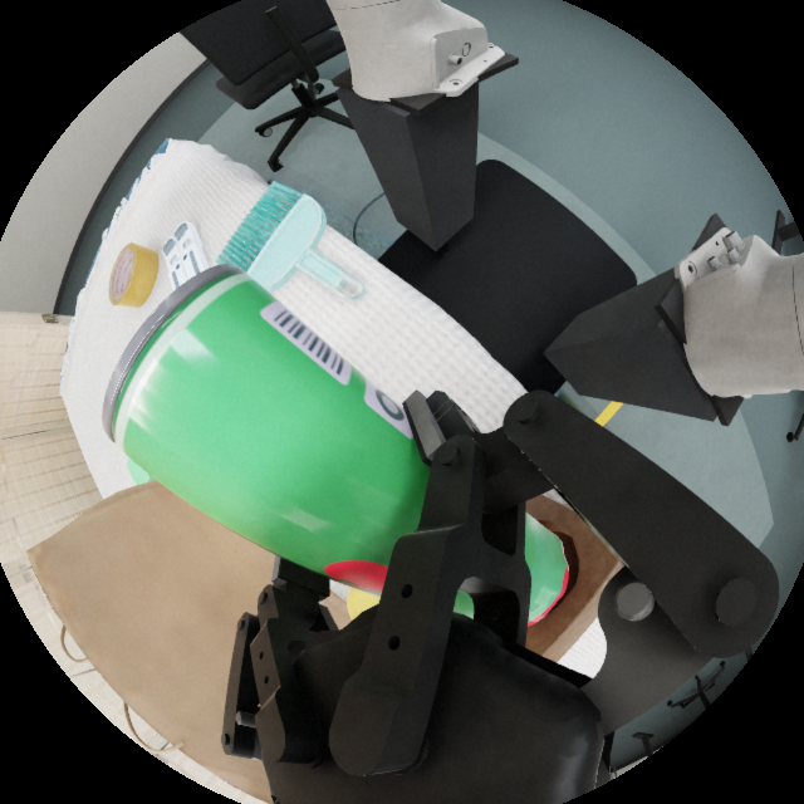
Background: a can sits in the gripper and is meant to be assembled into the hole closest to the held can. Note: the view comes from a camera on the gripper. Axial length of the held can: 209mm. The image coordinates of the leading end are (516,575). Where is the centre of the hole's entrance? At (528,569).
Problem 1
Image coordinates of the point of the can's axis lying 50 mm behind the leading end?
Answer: (474,556)

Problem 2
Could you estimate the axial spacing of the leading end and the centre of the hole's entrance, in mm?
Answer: 16.2 mm

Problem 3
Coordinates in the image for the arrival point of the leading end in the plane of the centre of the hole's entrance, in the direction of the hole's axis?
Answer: (526,580)

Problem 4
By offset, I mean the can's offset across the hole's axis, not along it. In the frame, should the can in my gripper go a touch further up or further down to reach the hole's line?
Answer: up

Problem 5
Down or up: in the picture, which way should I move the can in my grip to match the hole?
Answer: up

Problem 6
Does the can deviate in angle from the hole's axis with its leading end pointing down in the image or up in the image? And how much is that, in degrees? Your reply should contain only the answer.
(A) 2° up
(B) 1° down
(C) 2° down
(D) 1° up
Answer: A

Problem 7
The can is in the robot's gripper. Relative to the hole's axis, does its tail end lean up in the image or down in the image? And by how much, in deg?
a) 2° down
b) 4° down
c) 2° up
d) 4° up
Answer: a

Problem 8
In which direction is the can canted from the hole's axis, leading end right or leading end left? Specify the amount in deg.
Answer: 0°
